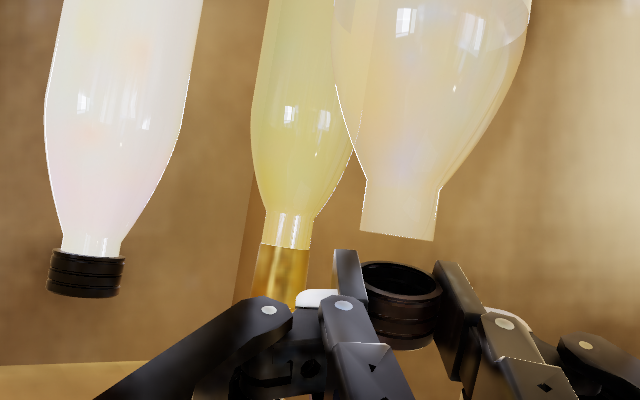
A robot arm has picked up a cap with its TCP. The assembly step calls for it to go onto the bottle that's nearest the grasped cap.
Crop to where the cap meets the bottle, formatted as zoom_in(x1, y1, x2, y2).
zoom_in(310, 200, 500, 390)
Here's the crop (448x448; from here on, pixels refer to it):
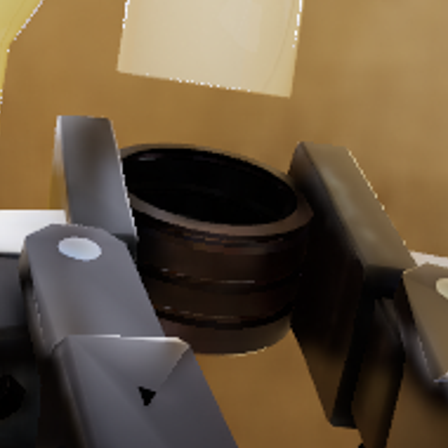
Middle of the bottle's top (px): (202, 84)
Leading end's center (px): (205, 183)
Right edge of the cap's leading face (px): (315, 204)
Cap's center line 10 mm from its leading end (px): (194, 249)
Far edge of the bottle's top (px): (202, 85)
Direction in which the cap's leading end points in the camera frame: [0.12, -0.96, -0.26]
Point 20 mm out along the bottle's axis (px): (182, 222)

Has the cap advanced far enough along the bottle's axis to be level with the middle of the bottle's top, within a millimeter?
No
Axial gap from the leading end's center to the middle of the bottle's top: 14 mm
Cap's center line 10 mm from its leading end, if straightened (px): (195, 256)
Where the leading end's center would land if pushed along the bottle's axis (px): (220, 85)

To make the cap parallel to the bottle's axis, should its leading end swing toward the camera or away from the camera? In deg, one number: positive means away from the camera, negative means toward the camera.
+19

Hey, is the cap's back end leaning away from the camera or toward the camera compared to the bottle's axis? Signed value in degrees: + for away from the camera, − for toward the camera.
+19

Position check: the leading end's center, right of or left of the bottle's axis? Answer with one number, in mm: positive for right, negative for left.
+2

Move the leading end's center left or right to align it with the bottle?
Left

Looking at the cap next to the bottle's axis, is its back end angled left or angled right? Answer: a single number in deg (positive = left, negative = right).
+1
